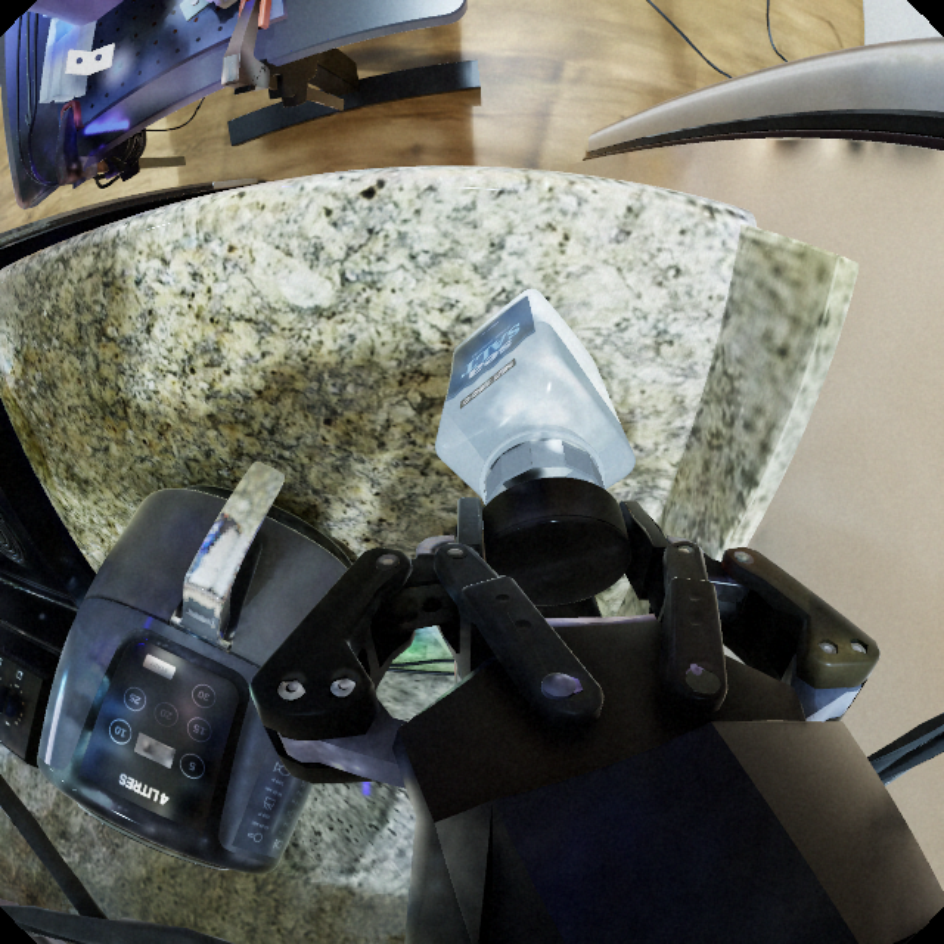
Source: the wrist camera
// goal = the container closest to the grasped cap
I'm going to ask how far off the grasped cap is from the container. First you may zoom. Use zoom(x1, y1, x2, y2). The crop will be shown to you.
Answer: zoom(450, 370, 690, 610)
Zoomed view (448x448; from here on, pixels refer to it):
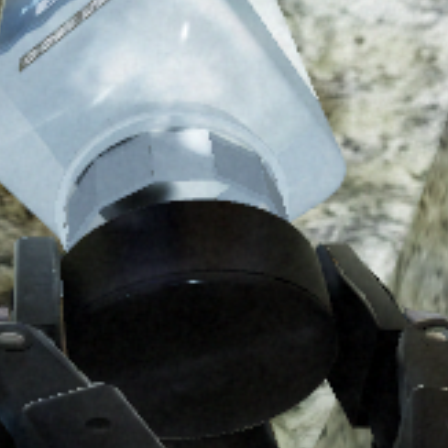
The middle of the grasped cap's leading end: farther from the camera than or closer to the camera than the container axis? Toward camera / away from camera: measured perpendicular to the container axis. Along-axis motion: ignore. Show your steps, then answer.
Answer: Leading end at (186,293), container at (181,266)
Gap along the axis ≈ 11.9 mm
Pushed straight on, it lands at (181,253)
Its miss has a component of 13.2 px closer to the camera
Scale that way ≈ 3.47 px/mm
Offset = 13.2 / 3.47 = 3.8 mm
Answer: Closer
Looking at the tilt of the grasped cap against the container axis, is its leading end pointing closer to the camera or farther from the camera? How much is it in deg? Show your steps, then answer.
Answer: Leading end at (186,293)
10 mm back along its center line: (191,334)
If it were straight, that would be at (191,329)
The difference has a component of 5.1 px farther from the camera
At about 3.51 px/mm, that's 5.1 / 3.51 = 1.5 mm
Its rear end leans asin(1.5 / 10) = 9° that way, so its leading end points closer to the camera
Answer: Closer, 9 degrees
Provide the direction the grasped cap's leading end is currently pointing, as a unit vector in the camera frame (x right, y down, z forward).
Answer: [0.02, -0.71, 0.70]
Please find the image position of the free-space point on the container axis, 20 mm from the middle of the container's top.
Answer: (189,335)
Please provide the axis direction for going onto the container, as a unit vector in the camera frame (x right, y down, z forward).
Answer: [0.04, -0.60, 0.80]
